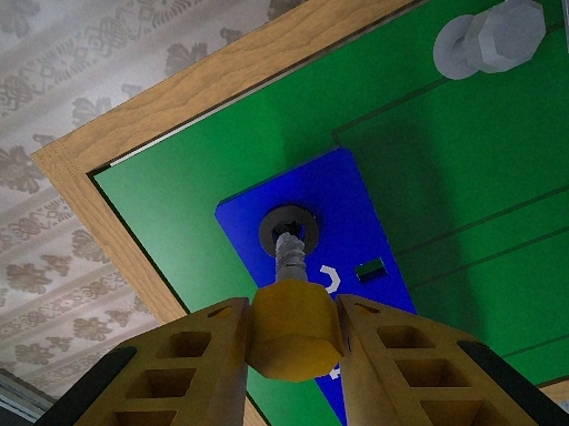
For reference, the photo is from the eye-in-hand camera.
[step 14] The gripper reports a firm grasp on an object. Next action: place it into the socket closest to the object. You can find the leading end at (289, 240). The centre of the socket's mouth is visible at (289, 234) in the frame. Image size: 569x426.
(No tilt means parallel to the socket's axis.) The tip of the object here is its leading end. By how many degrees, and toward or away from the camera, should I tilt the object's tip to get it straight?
17 degrees, away from the camera.
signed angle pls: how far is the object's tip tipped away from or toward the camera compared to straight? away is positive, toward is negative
-17°
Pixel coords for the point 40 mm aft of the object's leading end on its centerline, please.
(293, 342)
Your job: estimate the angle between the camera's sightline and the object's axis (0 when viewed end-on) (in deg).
43 degrees
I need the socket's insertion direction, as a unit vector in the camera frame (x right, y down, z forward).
[0.00, -0.36, 0.93]
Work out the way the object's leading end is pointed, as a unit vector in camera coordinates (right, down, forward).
[-0.01, -0.62, 0.79]
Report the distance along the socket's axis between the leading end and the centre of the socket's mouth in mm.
5.6 mm
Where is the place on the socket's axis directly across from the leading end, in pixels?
(289, 241)
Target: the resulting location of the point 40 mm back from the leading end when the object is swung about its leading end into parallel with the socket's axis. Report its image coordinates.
(293, 311)
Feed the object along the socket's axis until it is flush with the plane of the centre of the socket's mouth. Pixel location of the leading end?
(289, 234)
